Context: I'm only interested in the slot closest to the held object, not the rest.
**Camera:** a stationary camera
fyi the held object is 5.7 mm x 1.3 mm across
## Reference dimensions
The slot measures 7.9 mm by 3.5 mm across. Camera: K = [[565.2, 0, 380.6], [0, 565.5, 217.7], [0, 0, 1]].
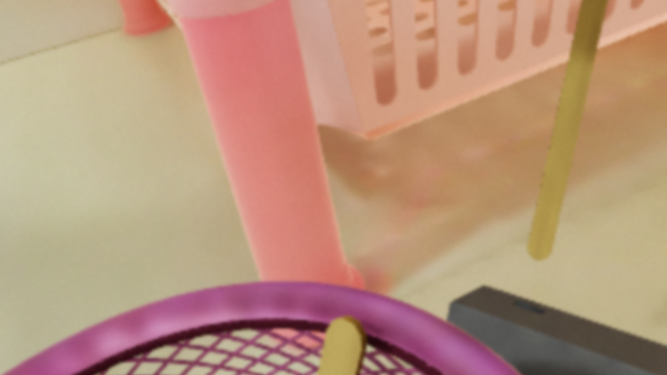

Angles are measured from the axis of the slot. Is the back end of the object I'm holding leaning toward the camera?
No.
